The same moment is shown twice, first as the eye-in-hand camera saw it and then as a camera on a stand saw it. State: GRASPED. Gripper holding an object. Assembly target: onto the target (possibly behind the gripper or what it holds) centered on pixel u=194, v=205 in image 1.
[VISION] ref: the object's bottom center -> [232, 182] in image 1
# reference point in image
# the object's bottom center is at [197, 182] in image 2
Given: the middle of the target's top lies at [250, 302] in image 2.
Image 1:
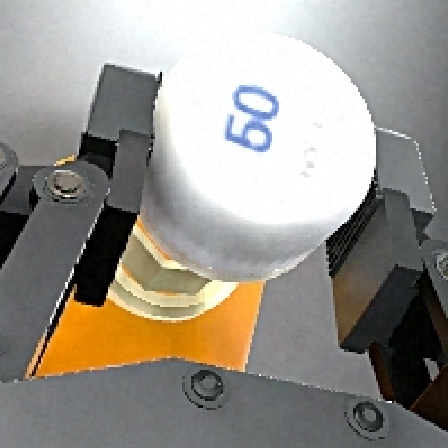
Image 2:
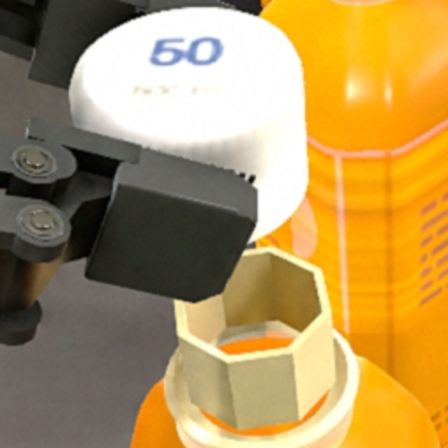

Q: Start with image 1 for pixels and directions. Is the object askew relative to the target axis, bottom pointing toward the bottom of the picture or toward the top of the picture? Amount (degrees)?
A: 1.4° down

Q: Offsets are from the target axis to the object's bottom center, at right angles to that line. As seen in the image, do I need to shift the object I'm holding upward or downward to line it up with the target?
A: upward

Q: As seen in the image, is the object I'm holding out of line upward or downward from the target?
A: downward
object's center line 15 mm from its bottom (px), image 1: [261, 142]
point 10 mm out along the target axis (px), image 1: [208, 186]
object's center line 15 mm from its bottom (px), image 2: [187, 98]
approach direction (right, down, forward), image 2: [0.14, 0.70, 0.70]
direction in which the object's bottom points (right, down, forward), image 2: [0.12, 0.71, 0.70]
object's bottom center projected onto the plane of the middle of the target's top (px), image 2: [217, 305]
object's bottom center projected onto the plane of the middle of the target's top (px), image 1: [191, 233]
